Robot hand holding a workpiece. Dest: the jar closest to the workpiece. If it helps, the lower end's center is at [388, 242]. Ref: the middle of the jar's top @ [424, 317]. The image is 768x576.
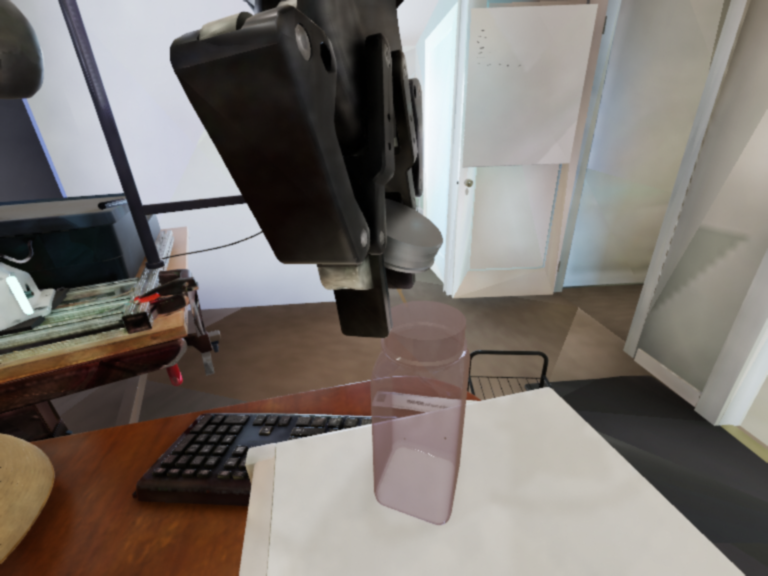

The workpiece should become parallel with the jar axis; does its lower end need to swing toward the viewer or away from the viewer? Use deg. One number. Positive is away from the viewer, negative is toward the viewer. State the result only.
-11
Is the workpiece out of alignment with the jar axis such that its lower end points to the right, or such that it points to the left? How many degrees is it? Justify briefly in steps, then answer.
Lower end at [388, 242]
10 mm back along its center line: [396, 223]
If it were straight, that would be at [387, 220]
The difference has a component of 9.1 px to the right
At about 2.3 px/mm, that's 9.1 / 2.3 = 4.0 mm
Its rear end leans asin(4.0 / 10) = 24° that way, so its lower end points to the left
Answer: 24 degrees left
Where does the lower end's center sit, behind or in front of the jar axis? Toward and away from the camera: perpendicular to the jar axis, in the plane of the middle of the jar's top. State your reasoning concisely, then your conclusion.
Lower end at [388, 242], jar at [424, 317]
Gap along the axis ≈ 32.8 mm
Pushed straight on, it lands at [390, 308]
Its miss has a component of 9.8 px away from the viewer
Scale that way ≈ 0.99 px/mm
Offset = 9.8 / 0.99 = 9.9 mm
Answer: behind
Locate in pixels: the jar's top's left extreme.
[383, 317]
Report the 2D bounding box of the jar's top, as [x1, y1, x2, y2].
[383, 300, 466, 340]
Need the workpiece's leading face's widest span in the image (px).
98
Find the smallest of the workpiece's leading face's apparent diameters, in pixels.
43
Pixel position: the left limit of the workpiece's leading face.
[341, 225]
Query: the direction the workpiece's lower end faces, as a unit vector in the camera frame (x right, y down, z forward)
[-0.35, 0.76, 0.55]
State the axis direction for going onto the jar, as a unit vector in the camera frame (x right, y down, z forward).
[0.04, 0.92, 0.39]
